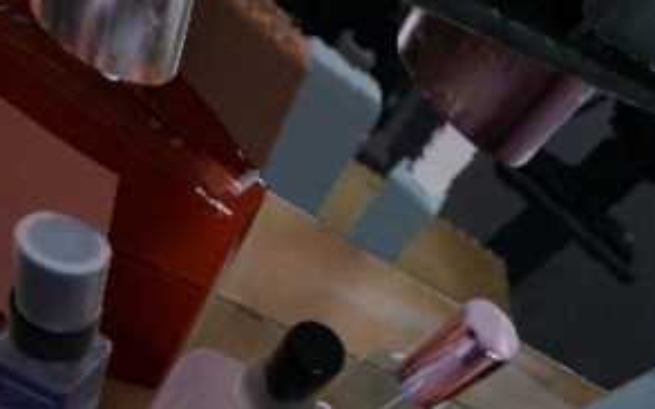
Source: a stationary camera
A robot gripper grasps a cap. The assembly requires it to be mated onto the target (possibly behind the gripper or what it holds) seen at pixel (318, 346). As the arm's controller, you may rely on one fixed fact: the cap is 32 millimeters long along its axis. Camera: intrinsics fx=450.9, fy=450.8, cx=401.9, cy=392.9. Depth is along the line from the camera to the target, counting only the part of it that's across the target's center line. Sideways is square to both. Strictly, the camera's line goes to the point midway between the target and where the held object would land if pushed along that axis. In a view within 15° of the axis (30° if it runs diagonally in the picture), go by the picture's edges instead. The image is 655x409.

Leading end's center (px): (466,99)
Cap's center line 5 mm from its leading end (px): (498,57)
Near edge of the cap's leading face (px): (444,119)
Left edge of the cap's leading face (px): (401,31)
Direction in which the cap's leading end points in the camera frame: [-0.58, 0.44, 0.69]
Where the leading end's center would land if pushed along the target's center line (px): (303,311)
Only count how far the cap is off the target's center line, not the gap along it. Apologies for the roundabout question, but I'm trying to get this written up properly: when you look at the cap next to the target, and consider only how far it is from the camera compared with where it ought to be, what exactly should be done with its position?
Move it closer to the camera
